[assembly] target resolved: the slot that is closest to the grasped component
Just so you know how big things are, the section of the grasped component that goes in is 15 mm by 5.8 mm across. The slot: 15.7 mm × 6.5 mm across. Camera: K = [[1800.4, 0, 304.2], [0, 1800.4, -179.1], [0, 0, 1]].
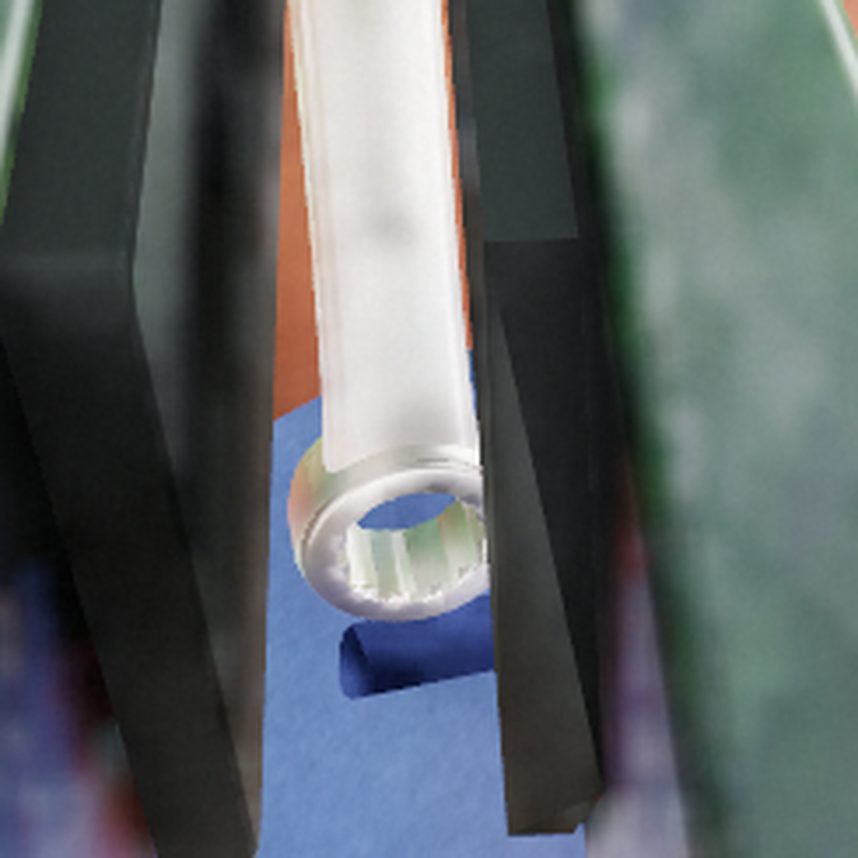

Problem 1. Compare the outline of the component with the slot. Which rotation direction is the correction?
Clockwise

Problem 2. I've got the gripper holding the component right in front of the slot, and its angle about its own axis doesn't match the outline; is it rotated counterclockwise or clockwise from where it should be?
It's rotated 9° counterclockwise from where it should be.

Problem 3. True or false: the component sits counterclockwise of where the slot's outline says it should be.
True.

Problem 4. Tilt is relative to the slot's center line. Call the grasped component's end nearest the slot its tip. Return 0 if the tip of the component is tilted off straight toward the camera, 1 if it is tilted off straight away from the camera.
1

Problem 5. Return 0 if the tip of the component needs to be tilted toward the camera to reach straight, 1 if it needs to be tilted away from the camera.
0

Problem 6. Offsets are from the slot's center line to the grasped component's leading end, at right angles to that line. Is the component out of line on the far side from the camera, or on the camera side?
On the camera side, 3.9 mm.

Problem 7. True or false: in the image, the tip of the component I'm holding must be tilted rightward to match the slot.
True

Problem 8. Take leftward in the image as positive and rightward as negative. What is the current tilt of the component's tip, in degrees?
11°
